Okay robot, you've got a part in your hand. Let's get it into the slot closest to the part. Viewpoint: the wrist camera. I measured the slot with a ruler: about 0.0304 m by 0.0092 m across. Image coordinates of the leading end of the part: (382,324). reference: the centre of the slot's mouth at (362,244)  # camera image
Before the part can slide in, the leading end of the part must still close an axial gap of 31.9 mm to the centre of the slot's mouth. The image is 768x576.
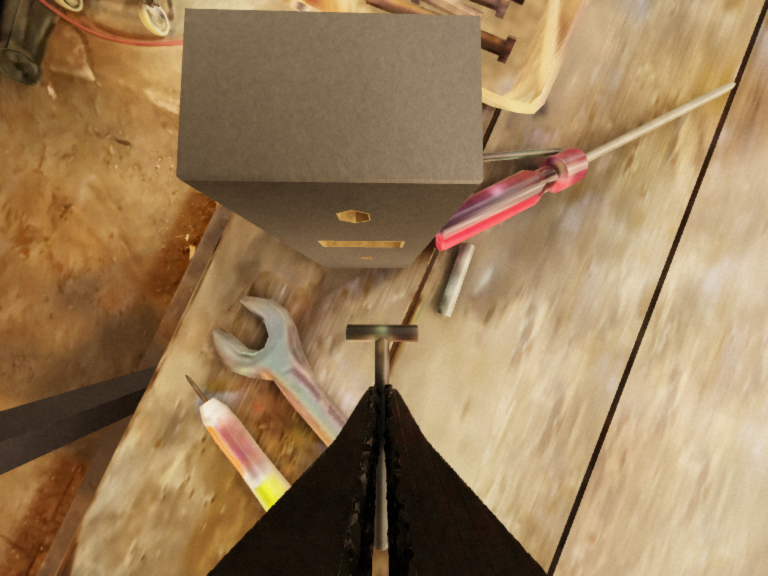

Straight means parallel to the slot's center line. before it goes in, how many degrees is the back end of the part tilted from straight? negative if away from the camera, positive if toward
+2.1°
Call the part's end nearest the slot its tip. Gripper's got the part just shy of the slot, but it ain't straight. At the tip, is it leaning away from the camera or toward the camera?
Away
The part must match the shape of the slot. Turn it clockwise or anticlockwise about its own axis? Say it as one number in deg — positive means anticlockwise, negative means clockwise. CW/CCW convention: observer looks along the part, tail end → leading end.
-1.2
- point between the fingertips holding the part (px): (381,400)
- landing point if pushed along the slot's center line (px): (382,245)
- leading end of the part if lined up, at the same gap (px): (361,325)
